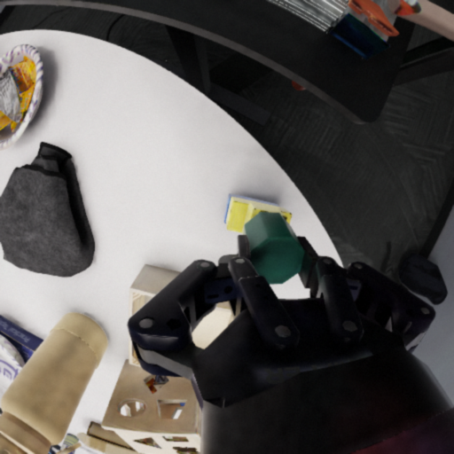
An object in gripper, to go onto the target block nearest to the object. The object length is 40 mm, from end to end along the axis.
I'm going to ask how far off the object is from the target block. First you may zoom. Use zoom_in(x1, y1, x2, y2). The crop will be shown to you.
zoom_in(230, 180, 330, 280)
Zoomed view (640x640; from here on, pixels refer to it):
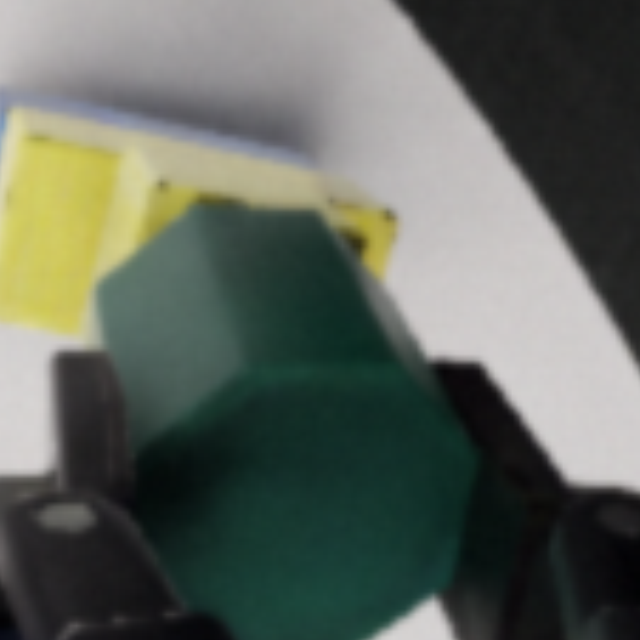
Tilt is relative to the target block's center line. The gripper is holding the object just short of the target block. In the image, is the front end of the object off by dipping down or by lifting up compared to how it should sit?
up
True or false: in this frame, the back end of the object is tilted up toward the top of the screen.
False
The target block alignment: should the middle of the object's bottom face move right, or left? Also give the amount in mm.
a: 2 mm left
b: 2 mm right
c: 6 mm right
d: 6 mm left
b
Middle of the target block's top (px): (234, 314)
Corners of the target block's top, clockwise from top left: (152, 178), (373, 232), (309, 441), (93, 396)
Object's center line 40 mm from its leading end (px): (295, 526)
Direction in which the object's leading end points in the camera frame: [-0.01, -0.44, 0.90]
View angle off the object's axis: 29°
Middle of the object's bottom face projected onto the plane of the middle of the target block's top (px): (219, 317)
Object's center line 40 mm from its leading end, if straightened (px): (312, 467)
